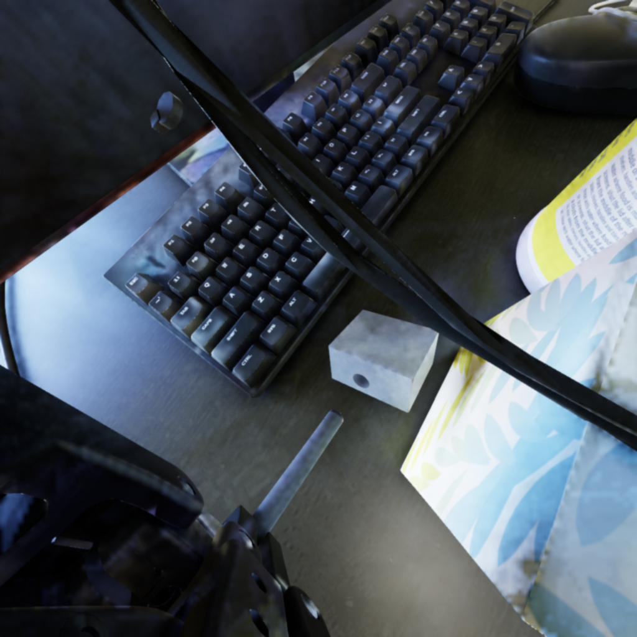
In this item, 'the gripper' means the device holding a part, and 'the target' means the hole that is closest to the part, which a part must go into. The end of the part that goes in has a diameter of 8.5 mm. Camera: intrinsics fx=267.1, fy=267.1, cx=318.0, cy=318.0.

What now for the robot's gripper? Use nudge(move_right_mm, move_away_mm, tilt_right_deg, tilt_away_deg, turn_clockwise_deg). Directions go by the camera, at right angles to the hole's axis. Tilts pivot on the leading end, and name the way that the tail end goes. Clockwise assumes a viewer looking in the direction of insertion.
nudge(-0.2, -5.1, 0, 4, 0)
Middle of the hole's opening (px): (361, 381)
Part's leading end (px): (338, 412)
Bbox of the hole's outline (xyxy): [353, 373, 369, 388]
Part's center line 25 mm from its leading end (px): (310, 452)
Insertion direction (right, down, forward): [0.58, -0.52, 0.63]
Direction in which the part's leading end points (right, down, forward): [0.55, -0.48, 0.68]
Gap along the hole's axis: 21 mm
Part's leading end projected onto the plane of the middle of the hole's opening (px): (358, 385)
